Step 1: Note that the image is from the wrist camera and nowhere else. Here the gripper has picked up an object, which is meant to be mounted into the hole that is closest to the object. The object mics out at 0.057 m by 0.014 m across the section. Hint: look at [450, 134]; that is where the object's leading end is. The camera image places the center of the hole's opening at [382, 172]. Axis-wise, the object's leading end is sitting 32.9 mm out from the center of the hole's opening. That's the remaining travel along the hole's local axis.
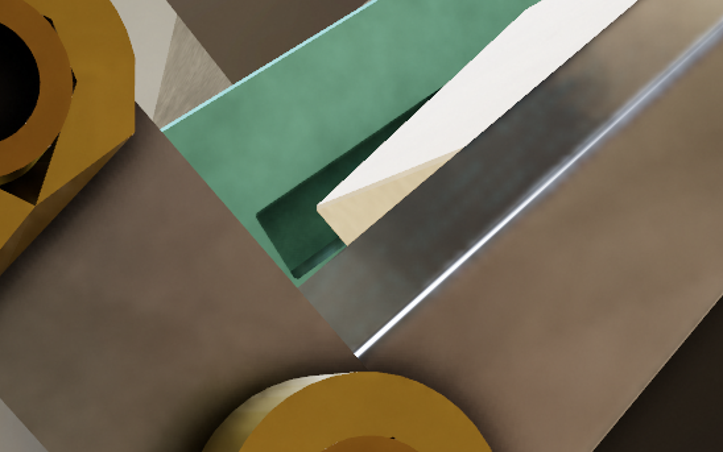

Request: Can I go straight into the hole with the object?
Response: Not yet. Tilt the object's back end 7.3 degrees away from the camera, pivoting on its leading end. Turn it 8.4 degrees clockwise, as seen from its back end. Shift the object 1.6 mm down in the image and 4.2 mm away from the camera. Then slide it straight in.
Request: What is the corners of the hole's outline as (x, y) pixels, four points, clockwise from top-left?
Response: [254, 214], [460, 74], [497, 134], [296, 280]
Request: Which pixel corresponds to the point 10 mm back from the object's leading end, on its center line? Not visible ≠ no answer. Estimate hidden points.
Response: [475, 123]
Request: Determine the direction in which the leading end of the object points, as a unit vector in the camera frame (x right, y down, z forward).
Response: [-0.34, 0.18, 0.92]
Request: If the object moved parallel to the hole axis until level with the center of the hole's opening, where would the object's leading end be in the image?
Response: [362, 171]
